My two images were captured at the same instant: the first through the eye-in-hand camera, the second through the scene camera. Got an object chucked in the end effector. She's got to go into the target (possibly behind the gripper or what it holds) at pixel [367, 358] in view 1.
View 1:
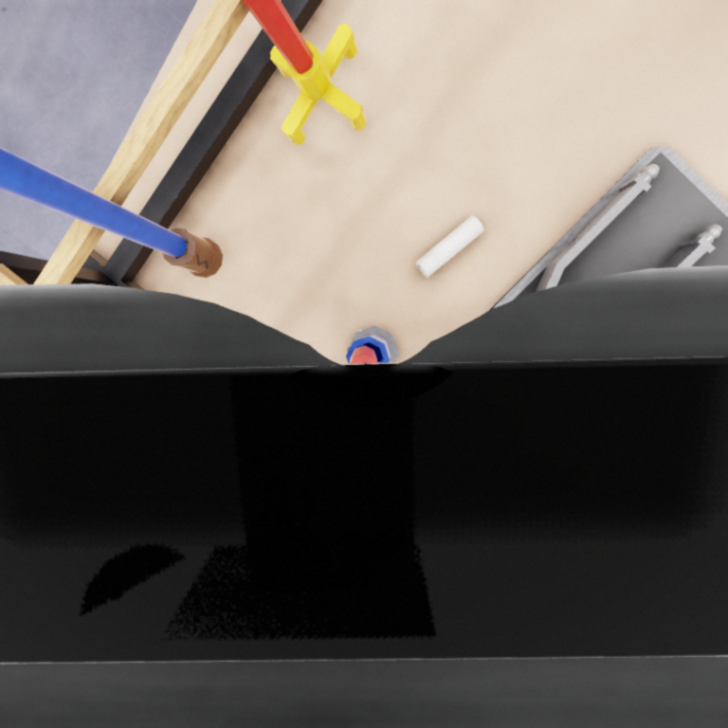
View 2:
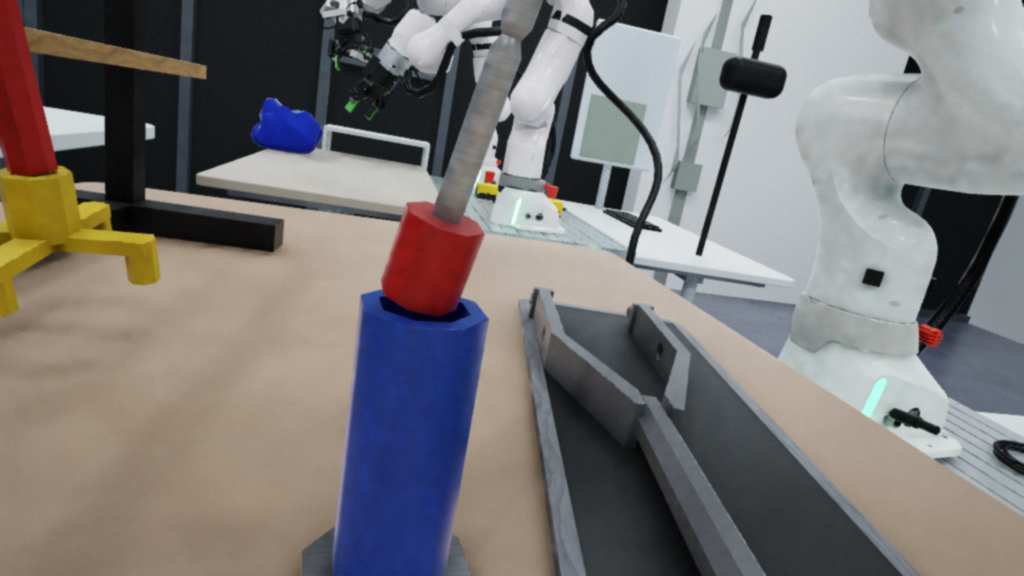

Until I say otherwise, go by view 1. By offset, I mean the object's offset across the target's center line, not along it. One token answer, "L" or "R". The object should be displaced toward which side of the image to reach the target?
R
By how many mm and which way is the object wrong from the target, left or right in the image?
3 mm left
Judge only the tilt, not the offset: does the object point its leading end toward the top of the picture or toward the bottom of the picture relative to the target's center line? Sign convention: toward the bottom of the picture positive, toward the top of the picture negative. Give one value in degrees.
-12
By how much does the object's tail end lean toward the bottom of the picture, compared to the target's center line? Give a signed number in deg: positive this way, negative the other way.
12
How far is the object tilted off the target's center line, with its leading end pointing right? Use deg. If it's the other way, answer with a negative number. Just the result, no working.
-4
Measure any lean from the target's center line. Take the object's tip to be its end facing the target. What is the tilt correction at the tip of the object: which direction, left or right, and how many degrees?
Right, 4°
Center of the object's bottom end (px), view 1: (363, 358)
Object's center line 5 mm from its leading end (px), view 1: (363, 360)
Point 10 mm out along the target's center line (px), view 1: (366, 359)
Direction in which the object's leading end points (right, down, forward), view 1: [0.00, -0.30, 0.95]
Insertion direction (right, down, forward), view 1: [0.07, -0.09, 0.99]
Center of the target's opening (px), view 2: (424, 306)
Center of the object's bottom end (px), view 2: (417, 296)
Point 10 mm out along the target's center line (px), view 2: (430, 267)
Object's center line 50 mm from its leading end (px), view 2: (490, 94)
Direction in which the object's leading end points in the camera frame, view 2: [-0.37, 0.87, 0.34]
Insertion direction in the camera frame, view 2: [-0.17, 0.95, 0.26]
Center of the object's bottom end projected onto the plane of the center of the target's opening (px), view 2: (416, 307)
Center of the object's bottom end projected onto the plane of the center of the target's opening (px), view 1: (364, 358)
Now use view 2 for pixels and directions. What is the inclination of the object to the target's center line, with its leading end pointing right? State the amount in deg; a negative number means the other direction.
-11
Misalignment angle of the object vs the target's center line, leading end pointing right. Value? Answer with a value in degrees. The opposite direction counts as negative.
-11
